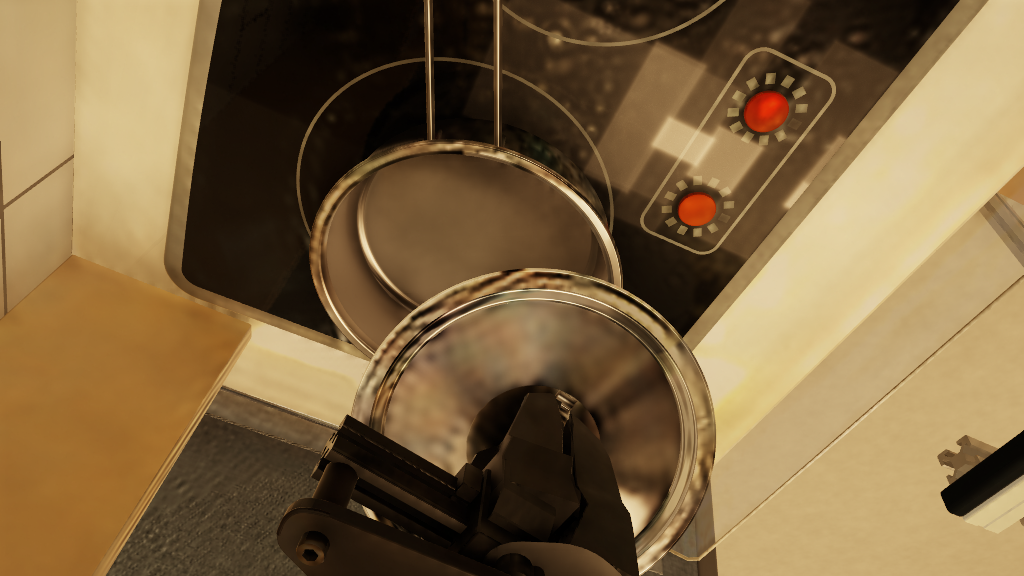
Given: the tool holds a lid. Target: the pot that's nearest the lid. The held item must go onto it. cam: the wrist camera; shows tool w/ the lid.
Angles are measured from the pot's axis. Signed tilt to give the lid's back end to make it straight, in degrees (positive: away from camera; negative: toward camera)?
+26.3°

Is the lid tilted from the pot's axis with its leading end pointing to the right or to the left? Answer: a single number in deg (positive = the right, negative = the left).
-3.5

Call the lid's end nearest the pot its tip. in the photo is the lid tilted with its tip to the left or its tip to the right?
left

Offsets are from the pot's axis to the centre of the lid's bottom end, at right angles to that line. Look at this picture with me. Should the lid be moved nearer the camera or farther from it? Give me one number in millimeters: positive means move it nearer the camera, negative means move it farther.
+14.8 mm
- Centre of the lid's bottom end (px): (532, 444)
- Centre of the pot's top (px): (463, 286)
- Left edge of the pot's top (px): (307, 256)
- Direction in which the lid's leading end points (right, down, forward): [-0.02, -0.21, 0.98]
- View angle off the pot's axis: 38.9°
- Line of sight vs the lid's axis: 25.1°

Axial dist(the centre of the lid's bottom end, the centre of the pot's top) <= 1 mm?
No
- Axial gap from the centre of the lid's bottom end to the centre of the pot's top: 44.1 mm
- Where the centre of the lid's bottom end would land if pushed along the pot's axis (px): (545, 338)
